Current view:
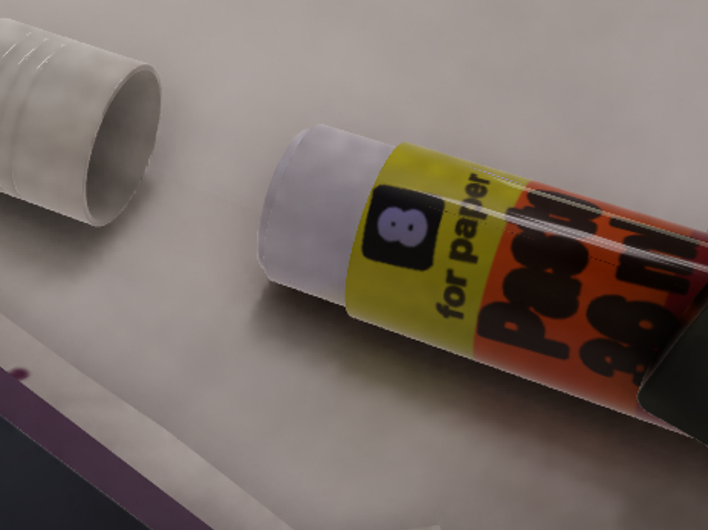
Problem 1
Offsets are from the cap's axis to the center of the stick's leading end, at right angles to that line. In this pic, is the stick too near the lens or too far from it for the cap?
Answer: Too far
